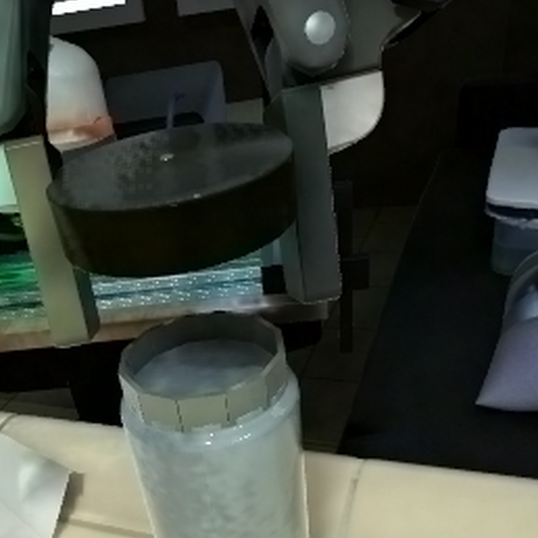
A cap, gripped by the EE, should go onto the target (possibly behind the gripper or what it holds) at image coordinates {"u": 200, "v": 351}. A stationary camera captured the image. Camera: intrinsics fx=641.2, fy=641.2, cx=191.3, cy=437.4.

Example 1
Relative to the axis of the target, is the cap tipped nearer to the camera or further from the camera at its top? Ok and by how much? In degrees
nearer, 1 degree
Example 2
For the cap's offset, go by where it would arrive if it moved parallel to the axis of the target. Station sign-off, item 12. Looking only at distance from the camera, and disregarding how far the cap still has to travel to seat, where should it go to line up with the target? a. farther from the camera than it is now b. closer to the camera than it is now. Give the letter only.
a
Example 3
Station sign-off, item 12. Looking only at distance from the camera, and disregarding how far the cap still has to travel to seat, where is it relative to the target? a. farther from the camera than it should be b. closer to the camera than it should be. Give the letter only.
b
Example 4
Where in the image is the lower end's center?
(179, 225)
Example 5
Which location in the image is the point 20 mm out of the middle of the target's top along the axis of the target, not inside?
(186, 267)
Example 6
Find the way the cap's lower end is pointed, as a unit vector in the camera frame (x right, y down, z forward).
[0.17, 0.77, 0.62]
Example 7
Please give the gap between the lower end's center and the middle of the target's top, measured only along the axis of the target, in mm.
31 mm
